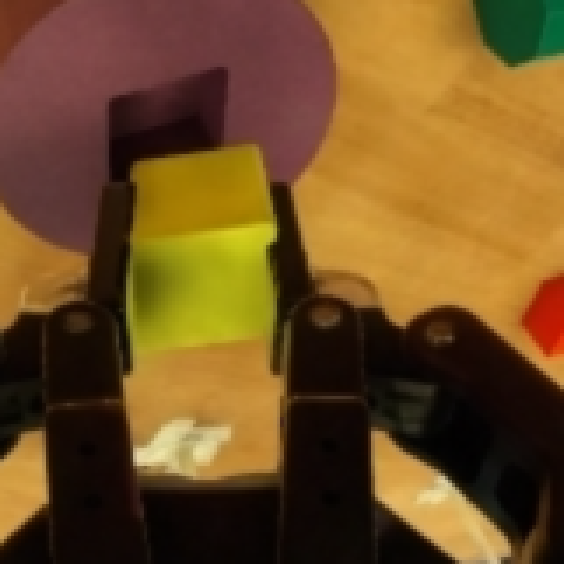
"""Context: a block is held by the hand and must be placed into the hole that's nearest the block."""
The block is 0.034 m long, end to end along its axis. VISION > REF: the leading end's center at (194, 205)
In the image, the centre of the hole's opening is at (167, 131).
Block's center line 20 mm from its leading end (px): (197, 252)
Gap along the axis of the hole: 22.7 mm
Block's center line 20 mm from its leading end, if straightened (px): (222, 267)
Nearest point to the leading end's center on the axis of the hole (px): (194, 191)
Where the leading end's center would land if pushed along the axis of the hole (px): (167, 145)

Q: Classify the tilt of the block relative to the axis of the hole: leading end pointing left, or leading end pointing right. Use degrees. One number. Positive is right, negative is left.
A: 10

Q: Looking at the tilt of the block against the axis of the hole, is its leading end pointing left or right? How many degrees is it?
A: 10 degrees right

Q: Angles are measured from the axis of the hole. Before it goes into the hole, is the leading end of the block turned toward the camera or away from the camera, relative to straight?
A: away

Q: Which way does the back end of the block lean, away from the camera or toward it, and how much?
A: Toward the camera, 19 degrees.

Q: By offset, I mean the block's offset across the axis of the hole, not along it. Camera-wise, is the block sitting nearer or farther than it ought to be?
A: farther

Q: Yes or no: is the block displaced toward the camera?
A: No
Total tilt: 21 degrees
